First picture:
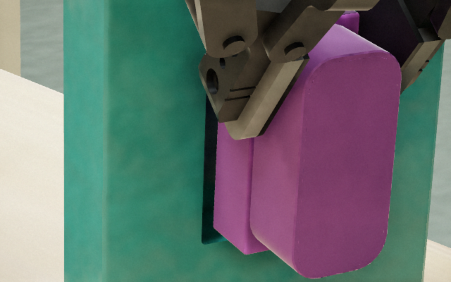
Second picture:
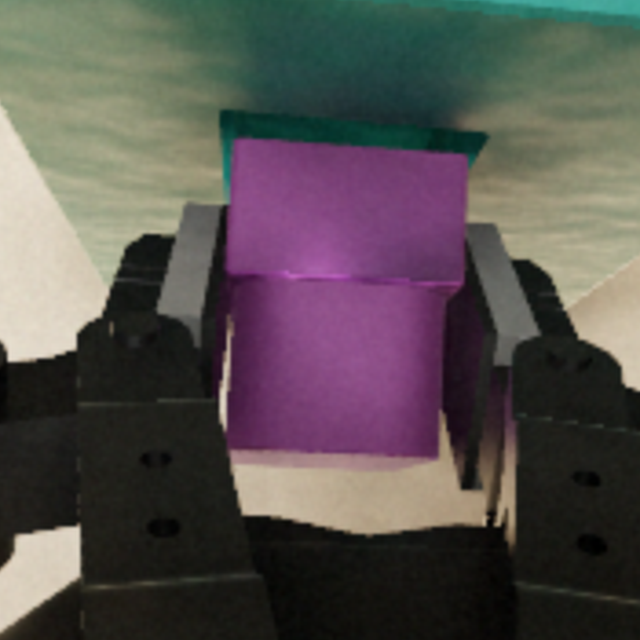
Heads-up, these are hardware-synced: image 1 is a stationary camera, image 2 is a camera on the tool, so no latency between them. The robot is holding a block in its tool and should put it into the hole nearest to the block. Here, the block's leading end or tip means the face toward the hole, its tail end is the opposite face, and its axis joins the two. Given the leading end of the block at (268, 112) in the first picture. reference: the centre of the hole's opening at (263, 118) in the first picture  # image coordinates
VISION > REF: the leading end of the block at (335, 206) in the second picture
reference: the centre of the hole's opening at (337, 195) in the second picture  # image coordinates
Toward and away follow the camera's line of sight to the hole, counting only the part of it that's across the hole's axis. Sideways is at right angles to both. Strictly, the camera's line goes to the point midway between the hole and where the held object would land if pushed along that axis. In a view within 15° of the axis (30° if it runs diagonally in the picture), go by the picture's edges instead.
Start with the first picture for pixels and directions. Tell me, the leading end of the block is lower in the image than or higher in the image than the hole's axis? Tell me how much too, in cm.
0.20 cm higher

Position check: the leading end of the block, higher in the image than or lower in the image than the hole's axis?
Higher

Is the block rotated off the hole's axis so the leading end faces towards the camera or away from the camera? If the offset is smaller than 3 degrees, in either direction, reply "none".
none

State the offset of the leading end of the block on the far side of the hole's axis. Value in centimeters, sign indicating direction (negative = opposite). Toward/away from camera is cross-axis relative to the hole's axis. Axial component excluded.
-0.20
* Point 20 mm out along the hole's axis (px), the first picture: (301, 144)
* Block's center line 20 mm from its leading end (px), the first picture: (306, 139)
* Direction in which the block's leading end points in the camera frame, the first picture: [-0.48, -0.36, 0.80]
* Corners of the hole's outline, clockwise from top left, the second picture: (218, 108), (491, 132), (418, 254), (227, 239)
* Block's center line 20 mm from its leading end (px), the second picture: (329, 334)
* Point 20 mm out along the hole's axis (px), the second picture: (329, 320)
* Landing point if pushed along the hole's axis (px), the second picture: (336, 189)
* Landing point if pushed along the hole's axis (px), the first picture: (263, 109)

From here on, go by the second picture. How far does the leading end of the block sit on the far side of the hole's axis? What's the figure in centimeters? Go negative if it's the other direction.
-0.28
